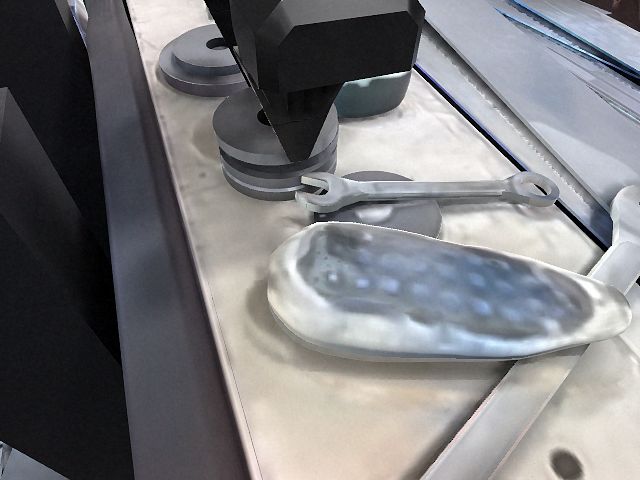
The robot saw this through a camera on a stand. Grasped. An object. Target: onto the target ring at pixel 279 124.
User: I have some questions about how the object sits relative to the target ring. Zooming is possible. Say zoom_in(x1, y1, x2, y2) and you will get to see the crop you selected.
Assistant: zoom_in(200, 60, 450, 310)
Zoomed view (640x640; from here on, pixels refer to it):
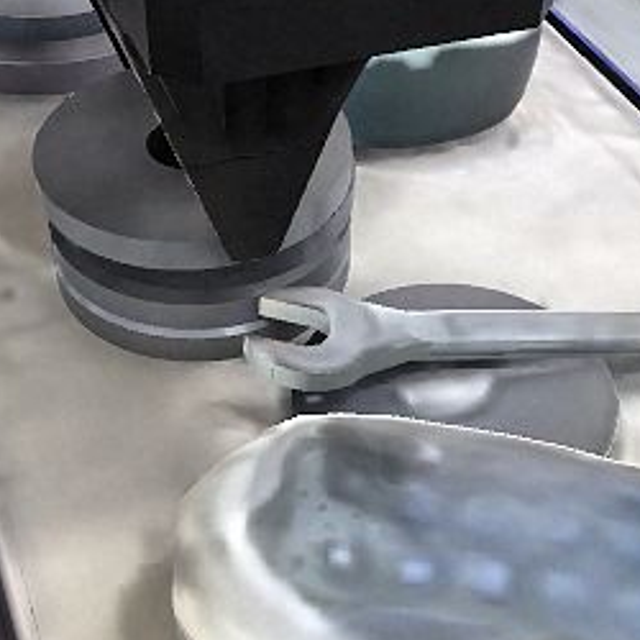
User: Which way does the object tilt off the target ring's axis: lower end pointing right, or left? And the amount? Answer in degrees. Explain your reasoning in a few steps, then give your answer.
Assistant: Lower end at (195,169)
10 mm back along its center line: (191,132)
If it were straight, that would be at (192,132)
The difference has a component of 0.7 px left
At about 4.34 px/mm, that's 0.7 / 4.34 = 0.2 mm
Its back end leans asin(0.2 / 10) = 1° that way, so its lower end points right
Answer: right, 1°
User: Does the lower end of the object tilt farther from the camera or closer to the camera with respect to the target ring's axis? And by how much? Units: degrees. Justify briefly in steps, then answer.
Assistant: Lower end at (195,169)
10 mm back along its center line: (191,132)
If it were straight, that would be at (192,132)
The difference has a component of 0.2 px farther from the camera
At about 2.47 px/mm, that's 0.2 / 2.47 = 0.1 mm
Its back end leans asin(0.1 / 10) = 1° that way, so its lower end points closer to the camera
Answer: closer, 1°
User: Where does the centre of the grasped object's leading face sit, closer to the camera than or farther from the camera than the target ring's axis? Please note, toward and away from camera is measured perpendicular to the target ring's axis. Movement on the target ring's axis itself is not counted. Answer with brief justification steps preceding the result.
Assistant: Lower end at (195,169), target ring at (203,165)
Gap along the axis ≈ 3.2 mm
Pushed straight on, it lands at (196,180)
Its miss has a component of 14.7 px closer to the camera
Scale that way ≈ 2.46 px/mm
Offset = 14.7 / 2.46 = 6.0 mm
Answer: closer
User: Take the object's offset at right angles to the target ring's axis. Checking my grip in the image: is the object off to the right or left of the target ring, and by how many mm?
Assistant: Left, 1.9 mm
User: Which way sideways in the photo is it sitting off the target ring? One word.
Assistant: left
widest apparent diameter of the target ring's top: 307 px
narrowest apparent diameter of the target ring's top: 180 px
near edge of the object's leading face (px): (203,269)
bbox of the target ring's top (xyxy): [49, 83, 355, 263]
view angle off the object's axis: 56°
